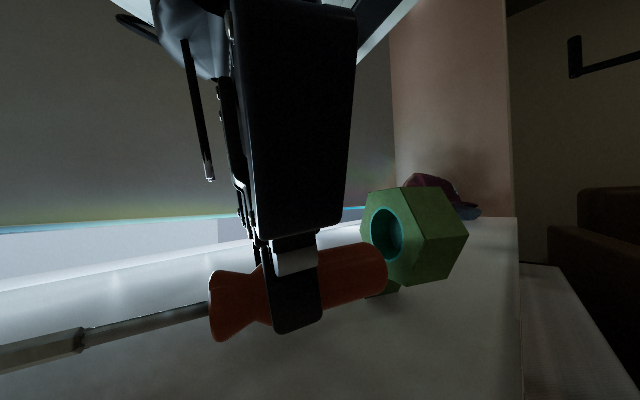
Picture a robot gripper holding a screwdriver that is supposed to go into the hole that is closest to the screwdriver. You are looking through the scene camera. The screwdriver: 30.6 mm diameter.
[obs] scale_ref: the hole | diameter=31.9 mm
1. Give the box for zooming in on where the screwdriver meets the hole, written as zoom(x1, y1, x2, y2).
zoom(150, 80, 470, 400)
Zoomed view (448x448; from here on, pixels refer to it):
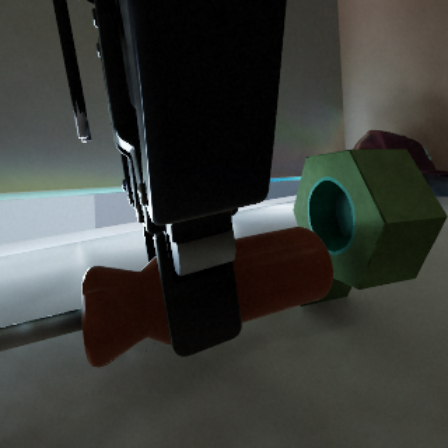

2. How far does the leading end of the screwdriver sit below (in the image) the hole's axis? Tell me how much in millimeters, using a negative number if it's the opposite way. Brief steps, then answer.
Leading end at [314, 260], hole at [328, 215]
Gap along the axis ≈ 11.6 mm
Pushed straight in, it lands at [337, 256]
Its miss has a component of 42.2 px down in the image
Scale that way ≈ 2.31 px/mm
Offset = 42.2 / 2.31 = 18.3 mm
Final answer: +18.3

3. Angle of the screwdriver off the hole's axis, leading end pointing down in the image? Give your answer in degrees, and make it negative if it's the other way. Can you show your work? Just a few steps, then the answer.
Leading end at [314, 260]
50 mm back along its center line: [201, 288]
If it were straight, that would be at [199, 277]
The difference has a component of 10.9 px down in the image
At about 2.88 px/mm, that's 10.9 / 2.88 = 3.8 mm
Its rear end leans asin(3.8 / 50) = 4° that way, so its leading end points up in the image
Final answer: -4

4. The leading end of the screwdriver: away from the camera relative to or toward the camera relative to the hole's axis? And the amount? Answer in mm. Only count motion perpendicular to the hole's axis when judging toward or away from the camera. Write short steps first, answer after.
Leading end at [314, 260], hole at [328, 215]
Gap along the axis ≈ 11.6 mm
Pushed straight in, it lands at [337, 256]
Its miss has a component of 0.5 px toward the camera
Scale that way ≈ 1.36 px/mm
Offset = 0.5 / 1.36 = 0.4 mm
Final answer: toward, 0.4 mm

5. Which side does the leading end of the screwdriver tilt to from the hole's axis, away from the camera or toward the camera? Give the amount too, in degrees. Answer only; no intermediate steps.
away, 1°

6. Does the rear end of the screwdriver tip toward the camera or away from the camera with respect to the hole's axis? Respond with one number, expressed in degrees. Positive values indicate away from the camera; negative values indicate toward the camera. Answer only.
-1

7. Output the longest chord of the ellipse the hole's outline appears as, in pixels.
72 px

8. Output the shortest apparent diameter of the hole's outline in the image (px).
43 px

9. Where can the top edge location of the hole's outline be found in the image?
[322, 181]

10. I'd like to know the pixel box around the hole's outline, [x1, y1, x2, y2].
[309, 180, 352, 251]

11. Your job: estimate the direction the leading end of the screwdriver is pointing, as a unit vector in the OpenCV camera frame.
[0.92, -0.09, 0.38]

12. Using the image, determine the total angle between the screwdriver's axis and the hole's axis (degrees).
4°
